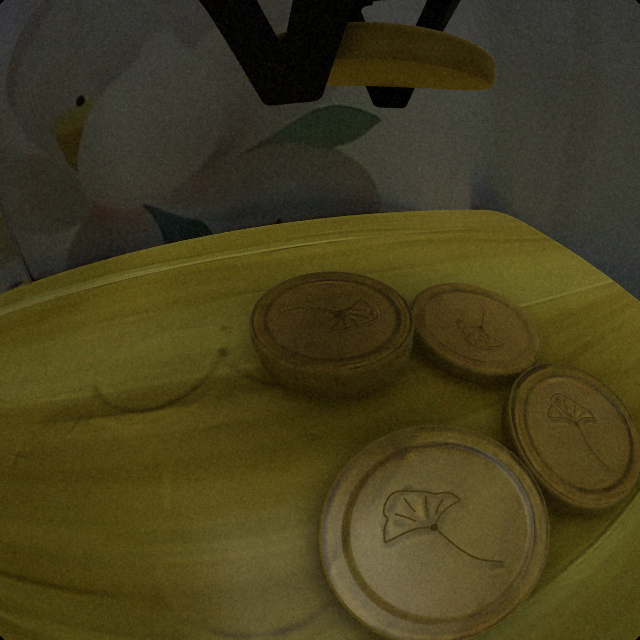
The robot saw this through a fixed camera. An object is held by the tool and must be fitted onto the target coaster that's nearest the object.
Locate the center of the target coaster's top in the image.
(331, 310)
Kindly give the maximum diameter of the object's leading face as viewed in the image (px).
247 px
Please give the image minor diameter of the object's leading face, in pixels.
31 px
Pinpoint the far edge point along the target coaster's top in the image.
(335, 270)
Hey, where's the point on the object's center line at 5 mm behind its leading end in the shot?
(369, 63)
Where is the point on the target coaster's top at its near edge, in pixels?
(325, 373)
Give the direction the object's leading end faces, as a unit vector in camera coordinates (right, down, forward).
[0.04, 0.78, 0.62]
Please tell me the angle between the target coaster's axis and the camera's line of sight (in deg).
54°
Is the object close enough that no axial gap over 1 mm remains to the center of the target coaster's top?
No
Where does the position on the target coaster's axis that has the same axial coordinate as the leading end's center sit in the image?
(329, 78)
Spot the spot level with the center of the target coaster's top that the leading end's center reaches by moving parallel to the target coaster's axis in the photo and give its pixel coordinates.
(360, 321)
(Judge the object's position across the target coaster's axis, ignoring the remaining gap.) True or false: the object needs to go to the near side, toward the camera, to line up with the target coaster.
False
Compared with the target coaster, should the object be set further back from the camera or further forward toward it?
Further back
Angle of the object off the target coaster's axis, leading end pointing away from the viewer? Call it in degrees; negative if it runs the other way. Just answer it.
0
